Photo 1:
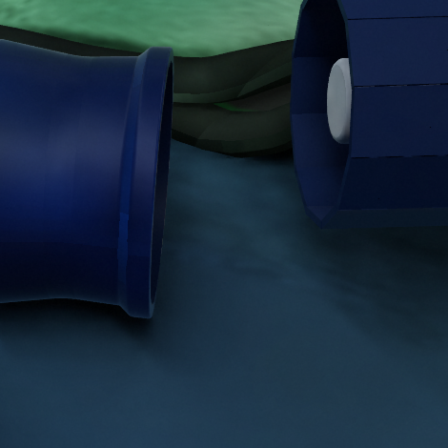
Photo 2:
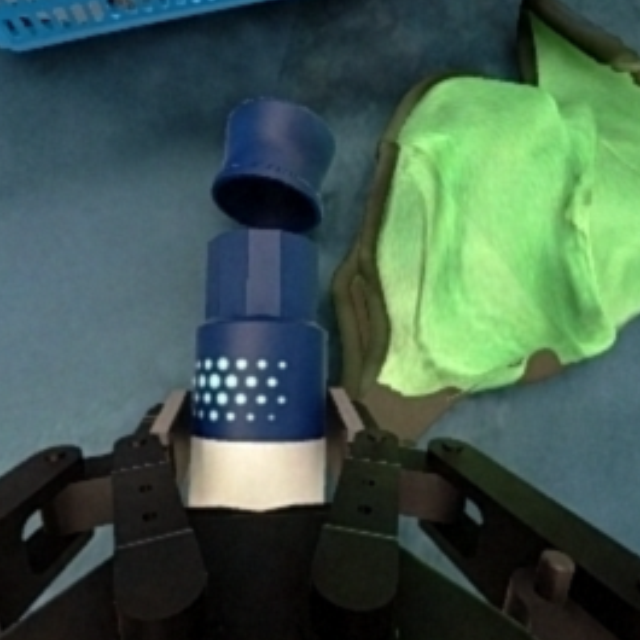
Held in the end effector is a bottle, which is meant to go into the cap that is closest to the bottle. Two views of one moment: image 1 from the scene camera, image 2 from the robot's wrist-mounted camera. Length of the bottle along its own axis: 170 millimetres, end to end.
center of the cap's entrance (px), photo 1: [162, 184]
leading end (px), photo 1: [318, 102]
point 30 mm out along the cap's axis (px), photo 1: [337, 195]
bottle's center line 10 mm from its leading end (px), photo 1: [379, 100]
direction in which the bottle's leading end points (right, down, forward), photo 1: [-1.00, 0.02, 0.02]
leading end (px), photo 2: [262, 249]
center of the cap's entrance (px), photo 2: [266, 208]
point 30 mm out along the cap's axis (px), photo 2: [251, 275]
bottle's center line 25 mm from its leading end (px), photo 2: [261, 315]
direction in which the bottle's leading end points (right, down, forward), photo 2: [0.02, -1.00, 0.04]
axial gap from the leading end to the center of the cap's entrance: 24.8 mm
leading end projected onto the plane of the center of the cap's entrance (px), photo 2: [276, 188]
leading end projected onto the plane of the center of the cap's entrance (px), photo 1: [166, 94]
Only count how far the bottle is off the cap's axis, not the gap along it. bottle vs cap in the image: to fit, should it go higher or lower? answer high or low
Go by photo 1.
low
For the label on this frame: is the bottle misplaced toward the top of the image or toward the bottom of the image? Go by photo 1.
Top
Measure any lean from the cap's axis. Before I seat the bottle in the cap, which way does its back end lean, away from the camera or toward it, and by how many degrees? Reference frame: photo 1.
Away from the camera, by 10 degrees.
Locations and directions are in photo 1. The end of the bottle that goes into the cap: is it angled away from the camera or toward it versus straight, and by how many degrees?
Toward the camera, 10°
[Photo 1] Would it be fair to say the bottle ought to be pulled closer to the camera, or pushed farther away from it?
pushed
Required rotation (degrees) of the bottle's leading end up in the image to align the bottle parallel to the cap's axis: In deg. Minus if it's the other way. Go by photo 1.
5
